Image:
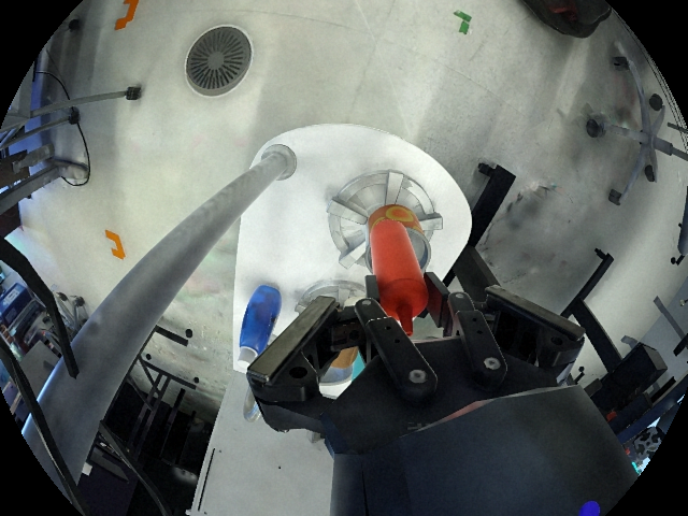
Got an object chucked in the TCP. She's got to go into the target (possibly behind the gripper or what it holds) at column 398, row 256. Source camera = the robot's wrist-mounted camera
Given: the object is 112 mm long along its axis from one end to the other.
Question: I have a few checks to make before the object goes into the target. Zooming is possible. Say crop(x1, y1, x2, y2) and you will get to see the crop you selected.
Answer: crop(260, 120, 480, 340)
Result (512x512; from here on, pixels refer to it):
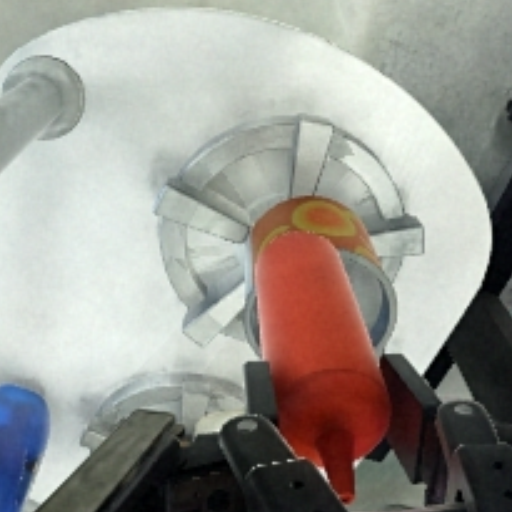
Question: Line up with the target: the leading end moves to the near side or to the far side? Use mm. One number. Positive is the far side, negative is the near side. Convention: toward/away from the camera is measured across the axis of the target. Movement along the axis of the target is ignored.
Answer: +26.9
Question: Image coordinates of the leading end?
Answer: x=298, y=269
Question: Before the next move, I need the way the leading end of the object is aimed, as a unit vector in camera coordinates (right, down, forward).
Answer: [0.04, -0.56, 0.83]
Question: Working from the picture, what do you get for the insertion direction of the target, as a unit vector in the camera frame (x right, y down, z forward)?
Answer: [0.05, -0.56, 0.83]
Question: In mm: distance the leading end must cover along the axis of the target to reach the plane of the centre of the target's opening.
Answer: 2.6 mm
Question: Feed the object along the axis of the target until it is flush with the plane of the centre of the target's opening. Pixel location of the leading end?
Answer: x=297, y=266
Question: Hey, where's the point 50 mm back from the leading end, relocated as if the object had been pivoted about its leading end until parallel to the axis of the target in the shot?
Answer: x=314, y=345
